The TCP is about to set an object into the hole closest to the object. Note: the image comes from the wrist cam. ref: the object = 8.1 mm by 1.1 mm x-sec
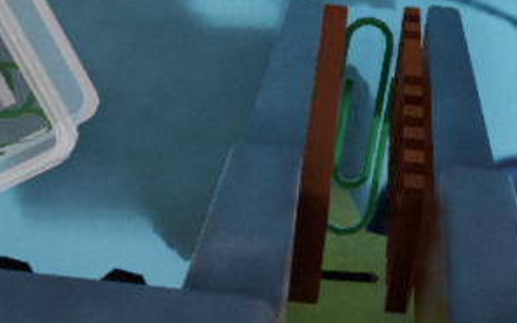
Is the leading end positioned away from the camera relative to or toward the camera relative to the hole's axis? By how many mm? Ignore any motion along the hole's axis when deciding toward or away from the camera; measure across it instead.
away, 8.3 mm
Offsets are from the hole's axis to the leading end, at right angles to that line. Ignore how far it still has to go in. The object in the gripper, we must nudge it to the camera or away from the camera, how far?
To the camera, 8.3 mm.
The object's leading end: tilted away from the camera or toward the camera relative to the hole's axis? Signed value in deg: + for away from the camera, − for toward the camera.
-3
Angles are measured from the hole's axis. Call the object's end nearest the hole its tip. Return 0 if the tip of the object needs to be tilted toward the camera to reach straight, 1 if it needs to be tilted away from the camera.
1
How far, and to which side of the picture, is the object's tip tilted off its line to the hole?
5° to the left
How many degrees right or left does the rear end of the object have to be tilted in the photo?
5° left.
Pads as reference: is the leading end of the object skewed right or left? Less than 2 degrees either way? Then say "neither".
left
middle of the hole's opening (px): x=335, y=275
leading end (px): x=338, y=235
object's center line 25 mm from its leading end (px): x=372, y=51
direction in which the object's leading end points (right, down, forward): [-0.17, 0.97, 0.15]
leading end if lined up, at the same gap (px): x=335, y=264
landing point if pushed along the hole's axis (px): x=337, y=246
